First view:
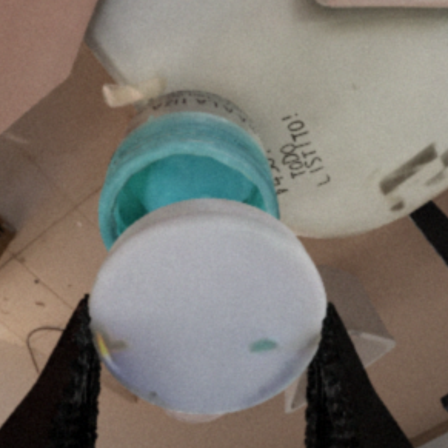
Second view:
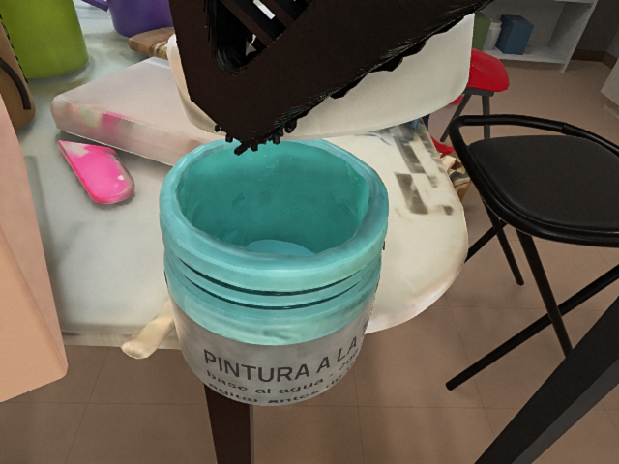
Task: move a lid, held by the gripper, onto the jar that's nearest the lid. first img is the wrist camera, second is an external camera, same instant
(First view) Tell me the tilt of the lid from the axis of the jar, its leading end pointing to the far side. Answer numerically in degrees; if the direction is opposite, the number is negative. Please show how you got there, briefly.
If it were straight, the lid would be seen about 43° from end-on
It's seen about 30° from end-on
Its tail end leans 43 - 30 = 13° to the near side, so its leading end points to the far side
=> 13

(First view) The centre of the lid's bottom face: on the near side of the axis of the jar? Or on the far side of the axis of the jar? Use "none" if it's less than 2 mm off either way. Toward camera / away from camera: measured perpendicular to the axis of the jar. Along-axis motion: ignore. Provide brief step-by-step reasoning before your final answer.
The first view: leading end at (207,303), jar at (188,230)
The second view: leading end at (322,86), jar at (278,184)
Let g be the gap along the axis, d the offset away from the first view's camera, and s the offset to the right in the first view
s ≈ 6.4 mm
In the first view it looks 22.7 mm out along the axis: 0.54 g + 0.84 d - 0.03 s = 22.7
In the second view it looks 25.0 mm out along the axis: 0.82 g - 0.34 d + 0.47 s = 25.0
Solving: g = 30.1 mm, d = 7.9 mm
=> Far side

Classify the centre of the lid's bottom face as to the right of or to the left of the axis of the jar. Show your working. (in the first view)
Leading end at (207,303), jar at (188,230)
Gap along the axis ≈ 30.1 mm
Pushed straight on, it lands at (205,248)
Its miss has a component of 17.6 px right
Scale that way ≈ 2.73 px/mm
Offset = 17.6 / 2.73 = 6.4 mm
=> Right
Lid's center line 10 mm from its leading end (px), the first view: (207,319)
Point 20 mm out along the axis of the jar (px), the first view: (187,264)
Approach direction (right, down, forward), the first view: [0.05, -0.41, 0.91]
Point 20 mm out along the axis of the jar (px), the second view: (280,122)
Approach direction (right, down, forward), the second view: [-0.08, 0.75, 0.66]
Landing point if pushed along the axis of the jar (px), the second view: (312,184)
